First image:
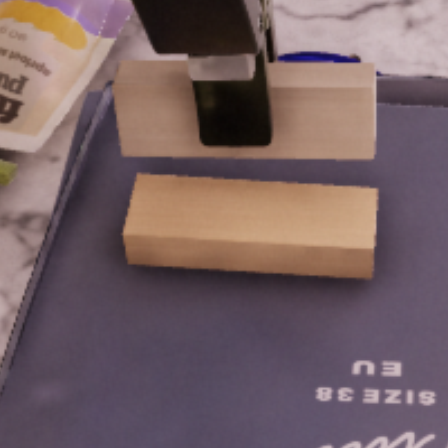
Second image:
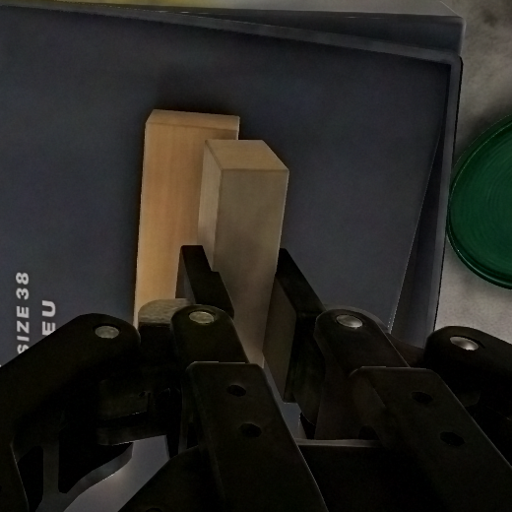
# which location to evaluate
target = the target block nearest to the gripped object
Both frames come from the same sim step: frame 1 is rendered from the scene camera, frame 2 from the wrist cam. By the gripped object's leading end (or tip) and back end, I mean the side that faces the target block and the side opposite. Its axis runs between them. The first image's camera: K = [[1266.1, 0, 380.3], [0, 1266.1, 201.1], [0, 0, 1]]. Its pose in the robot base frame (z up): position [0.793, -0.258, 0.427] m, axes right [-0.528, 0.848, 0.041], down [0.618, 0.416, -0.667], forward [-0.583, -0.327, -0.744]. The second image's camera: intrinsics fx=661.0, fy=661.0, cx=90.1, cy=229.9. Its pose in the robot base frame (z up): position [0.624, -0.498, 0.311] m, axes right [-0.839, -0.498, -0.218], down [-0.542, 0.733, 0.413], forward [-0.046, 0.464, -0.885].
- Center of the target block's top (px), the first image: [252, 210]
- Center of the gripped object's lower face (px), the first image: [250, 145]
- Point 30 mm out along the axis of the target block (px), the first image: [249, 141]
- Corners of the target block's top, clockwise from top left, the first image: [136, 171], [378, 186], [374, 250], [120, 235]
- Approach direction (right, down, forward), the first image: [-0.04, 0.67, 0.74]
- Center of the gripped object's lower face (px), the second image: [220, 275]
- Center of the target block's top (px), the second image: [180, 249]
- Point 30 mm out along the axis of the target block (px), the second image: [168, 301]
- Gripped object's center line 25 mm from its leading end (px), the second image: [238, 323]
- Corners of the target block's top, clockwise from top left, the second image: [143, 120], [240, 128], [211, 361], [130, 349]
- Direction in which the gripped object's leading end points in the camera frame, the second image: [0.02, -0.38, 0.92]
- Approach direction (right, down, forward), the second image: [0.22, -0.41, 0.88]
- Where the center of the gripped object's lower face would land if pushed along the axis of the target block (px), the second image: [223, 250]
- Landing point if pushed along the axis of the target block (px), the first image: [252, 180]
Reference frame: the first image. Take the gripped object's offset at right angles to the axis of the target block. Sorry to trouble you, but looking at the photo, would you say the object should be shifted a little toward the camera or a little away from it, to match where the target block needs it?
toward
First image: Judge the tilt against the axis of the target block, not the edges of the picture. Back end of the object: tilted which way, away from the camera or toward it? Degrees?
Away from the camera, 12°
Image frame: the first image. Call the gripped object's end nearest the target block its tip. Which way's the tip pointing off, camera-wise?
Toward the camera.
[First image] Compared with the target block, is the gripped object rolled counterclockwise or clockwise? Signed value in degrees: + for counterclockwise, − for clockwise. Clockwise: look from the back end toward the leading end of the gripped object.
1
